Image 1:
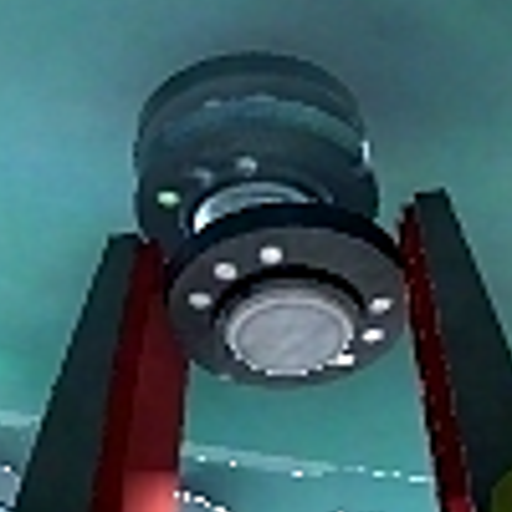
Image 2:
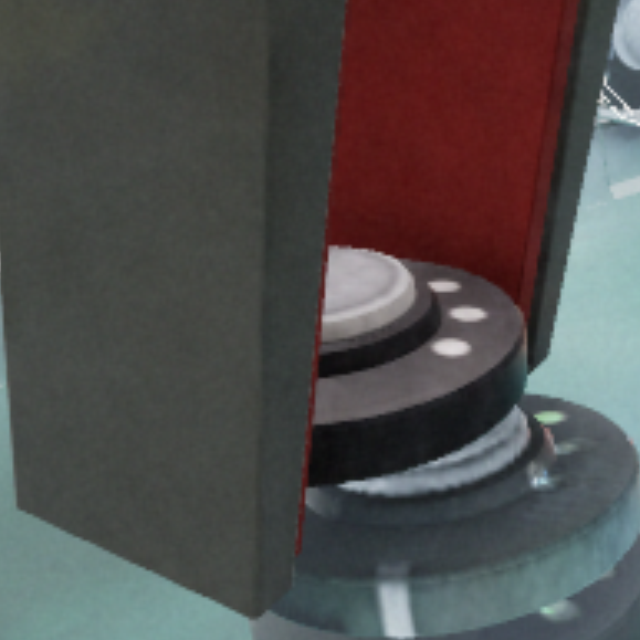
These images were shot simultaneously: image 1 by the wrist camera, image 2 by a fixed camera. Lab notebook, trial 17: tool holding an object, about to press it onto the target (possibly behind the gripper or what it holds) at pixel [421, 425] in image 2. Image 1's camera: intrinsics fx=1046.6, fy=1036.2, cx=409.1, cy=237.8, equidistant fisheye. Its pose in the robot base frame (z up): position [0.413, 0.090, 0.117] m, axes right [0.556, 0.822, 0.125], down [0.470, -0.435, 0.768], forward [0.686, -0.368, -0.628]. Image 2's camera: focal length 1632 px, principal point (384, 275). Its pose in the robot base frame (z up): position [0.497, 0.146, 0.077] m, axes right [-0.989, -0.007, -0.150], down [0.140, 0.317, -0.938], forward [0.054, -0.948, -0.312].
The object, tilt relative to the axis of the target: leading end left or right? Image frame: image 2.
Left

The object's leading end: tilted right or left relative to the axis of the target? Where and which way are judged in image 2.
Left

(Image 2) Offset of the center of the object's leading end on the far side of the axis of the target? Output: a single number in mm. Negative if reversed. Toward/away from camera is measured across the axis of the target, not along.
2.4

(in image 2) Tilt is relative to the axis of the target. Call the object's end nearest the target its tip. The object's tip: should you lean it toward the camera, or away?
toward
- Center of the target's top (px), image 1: (258, 234)
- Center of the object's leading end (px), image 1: (287, 288)
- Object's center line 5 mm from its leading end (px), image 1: (288, 313)
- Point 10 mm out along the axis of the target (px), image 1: (260, 289)
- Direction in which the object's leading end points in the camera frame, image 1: [-0.13, -0.70, 0.70]
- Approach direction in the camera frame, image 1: [-0.13, -0.77, 0.63]
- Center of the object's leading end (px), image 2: (317, 386)
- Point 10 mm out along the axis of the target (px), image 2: (403, 317)
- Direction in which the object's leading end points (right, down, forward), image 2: [0.07, 0.93, 0.37]
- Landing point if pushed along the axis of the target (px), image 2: (325, 430)
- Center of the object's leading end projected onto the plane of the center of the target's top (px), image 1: (285, 266)

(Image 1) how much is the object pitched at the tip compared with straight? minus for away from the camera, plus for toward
-5°
